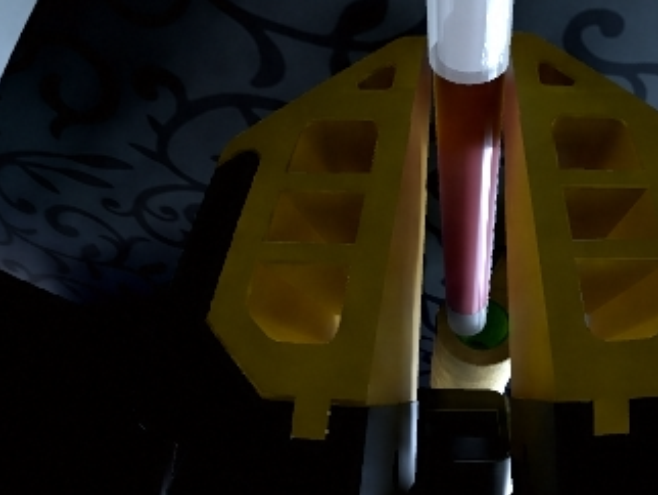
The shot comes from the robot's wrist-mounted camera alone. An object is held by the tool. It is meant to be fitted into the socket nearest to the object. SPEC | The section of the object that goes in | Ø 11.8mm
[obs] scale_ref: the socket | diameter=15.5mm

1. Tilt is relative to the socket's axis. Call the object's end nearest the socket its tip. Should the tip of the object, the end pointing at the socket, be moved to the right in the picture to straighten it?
No
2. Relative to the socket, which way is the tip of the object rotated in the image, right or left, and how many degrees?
Right, 4 degrees
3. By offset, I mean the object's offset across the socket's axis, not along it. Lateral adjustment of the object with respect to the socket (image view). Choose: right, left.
Right
